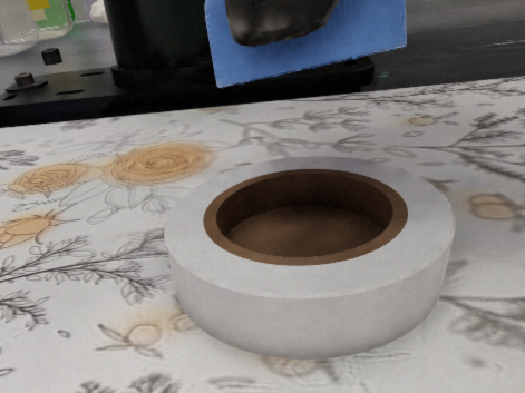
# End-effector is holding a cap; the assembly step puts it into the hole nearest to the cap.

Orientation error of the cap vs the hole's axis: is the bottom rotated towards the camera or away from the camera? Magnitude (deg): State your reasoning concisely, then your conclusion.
If it were straight, the cap would be seen about 78° from end-on
It's seen about 90° from end-on
Its rear end leans 90 - 78 = 12° away from the camera, so its bottom points towards the camera
Answer: Towards, 12 deg
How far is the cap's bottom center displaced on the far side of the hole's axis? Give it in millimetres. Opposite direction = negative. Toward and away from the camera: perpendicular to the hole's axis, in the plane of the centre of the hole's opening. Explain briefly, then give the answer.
Bottom at (307, 69), hole at (301, 209)
Gap along the axis ≈ 26.0 mm
Pushed straight in, it lands at (307, 203)
Its miss has a component of 6.1 px away from the camera
Scale that way ≈ 2.23 px/mm
Offset = 6.1 / 2.23 = 2.7 mm
Answer: 2.7
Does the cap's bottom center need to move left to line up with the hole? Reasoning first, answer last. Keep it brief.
Bottom at (307, 69), hole at (301, 209)
Gap along the axis ≈ 26.0 mm
Pushed straight in, it lands at (307, 203)
Its miss has a component of 6.0 px right
Scale that way ≈ 4.85 px/mm
Offset = 6.0 / 4.85 = 1.2 mm
Answer: Yes
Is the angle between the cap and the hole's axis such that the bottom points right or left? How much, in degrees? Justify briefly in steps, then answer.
Bottom at (307, 69)
10 mm back along its center line: (300, 4)
If it were straight, that would be at (307, 2)
The difference has a component of 7.1 px left
At about 6.18 px/mm, that's 7.1 / 6.18 = 1.1 mm
Its rear end leans asin(1.1 / 10) = 6° that way, so its bottom points right
Answer: Right, 6 deg
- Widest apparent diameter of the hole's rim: 177 px
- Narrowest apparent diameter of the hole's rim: 83 px
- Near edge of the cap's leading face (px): (305, 68)
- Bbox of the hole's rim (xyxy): [216, 173, 393, 256]
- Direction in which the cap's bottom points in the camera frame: [0.20, 0.89, 0.40]
